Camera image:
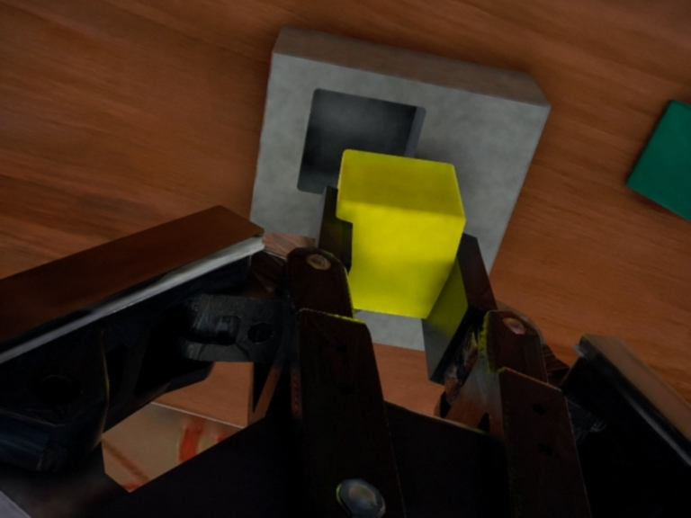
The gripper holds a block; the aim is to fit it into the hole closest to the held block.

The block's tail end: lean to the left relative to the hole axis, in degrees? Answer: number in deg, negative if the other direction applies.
1

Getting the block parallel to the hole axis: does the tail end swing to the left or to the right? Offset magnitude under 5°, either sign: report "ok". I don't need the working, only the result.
ok

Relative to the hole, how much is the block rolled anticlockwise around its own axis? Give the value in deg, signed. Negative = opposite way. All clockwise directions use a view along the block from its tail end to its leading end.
2

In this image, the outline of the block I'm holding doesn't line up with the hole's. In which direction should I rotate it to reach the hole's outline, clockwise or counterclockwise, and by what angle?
Clockwise, 2°.

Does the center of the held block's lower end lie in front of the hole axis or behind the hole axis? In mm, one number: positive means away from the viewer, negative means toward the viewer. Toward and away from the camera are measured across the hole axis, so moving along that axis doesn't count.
12

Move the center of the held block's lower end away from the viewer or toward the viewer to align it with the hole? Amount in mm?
12 mm toward

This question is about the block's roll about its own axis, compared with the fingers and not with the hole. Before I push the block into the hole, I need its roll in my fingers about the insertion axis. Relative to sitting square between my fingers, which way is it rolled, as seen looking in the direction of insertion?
Counterclockwise

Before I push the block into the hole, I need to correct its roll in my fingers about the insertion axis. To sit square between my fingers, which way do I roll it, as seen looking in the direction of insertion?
Clockwise
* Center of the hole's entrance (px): [359, 150]
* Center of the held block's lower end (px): [389, 203]
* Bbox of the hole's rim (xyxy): [296, 86, 427, 209]
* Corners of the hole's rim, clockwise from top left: [314, 86], [427, 108], [400, 209], [296, 190]
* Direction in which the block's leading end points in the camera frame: [0.04, -0.53, 0.84]
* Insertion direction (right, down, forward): [0.02, -0.53, 0.85]
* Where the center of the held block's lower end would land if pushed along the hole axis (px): [388, 189]
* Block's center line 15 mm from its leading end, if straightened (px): [391, 231]
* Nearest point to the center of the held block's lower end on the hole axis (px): [359, 164]
